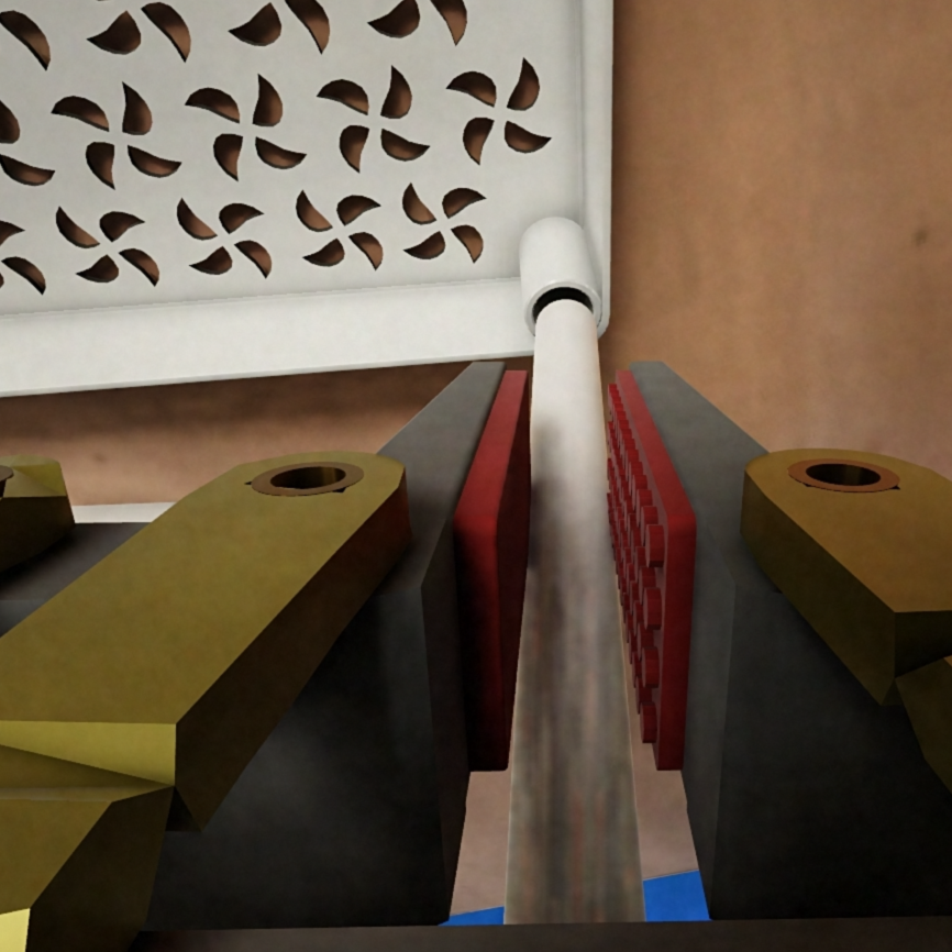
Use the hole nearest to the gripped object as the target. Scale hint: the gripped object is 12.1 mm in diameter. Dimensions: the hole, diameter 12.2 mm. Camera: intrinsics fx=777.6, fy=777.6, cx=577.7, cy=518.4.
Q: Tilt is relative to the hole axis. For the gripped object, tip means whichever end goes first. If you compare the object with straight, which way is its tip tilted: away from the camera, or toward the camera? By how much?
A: Away from the camera, 11 degrees
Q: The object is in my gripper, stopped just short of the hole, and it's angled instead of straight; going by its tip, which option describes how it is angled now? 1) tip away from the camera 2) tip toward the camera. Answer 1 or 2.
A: 1
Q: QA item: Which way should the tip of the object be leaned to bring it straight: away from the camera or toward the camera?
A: The tip should be leaned 11° toward the camera.
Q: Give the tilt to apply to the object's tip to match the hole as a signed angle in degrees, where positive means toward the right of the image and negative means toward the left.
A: -3°
